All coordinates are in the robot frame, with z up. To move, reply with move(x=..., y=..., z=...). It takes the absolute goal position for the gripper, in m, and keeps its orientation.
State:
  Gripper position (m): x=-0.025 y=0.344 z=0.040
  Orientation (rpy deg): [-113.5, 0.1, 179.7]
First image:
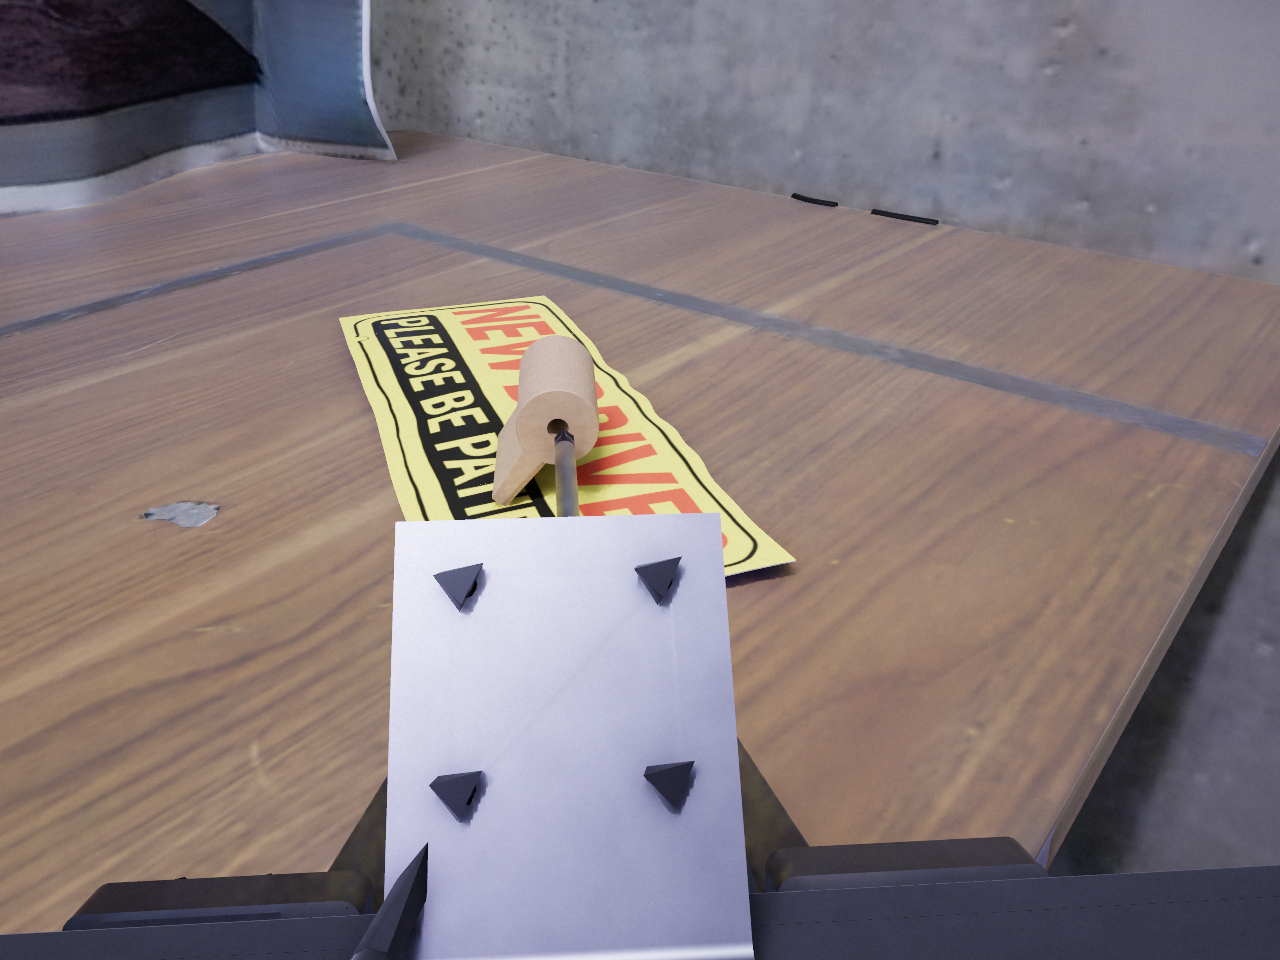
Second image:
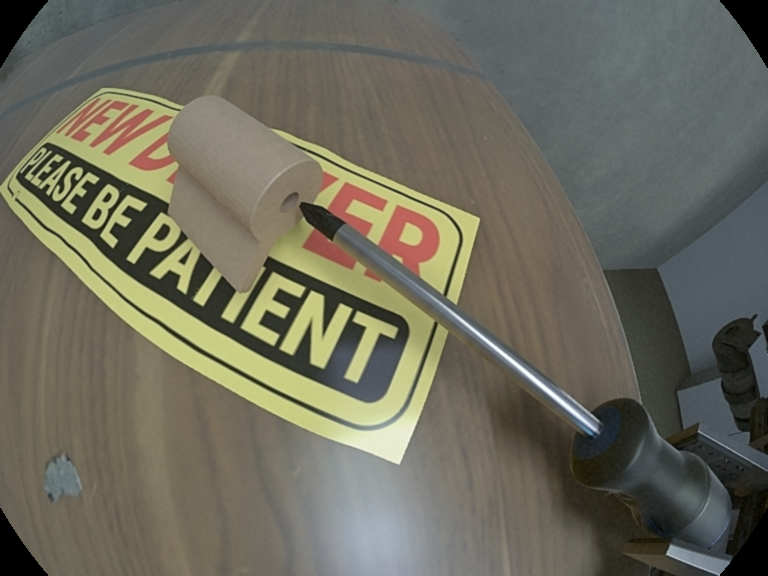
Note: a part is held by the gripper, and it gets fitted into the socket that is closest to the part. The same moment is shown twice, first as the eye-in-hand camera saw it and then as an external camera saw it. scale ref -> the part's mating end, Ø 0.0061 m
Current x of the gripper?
-0.025

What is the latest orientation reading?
[-113.5, 0.1, 179.7]
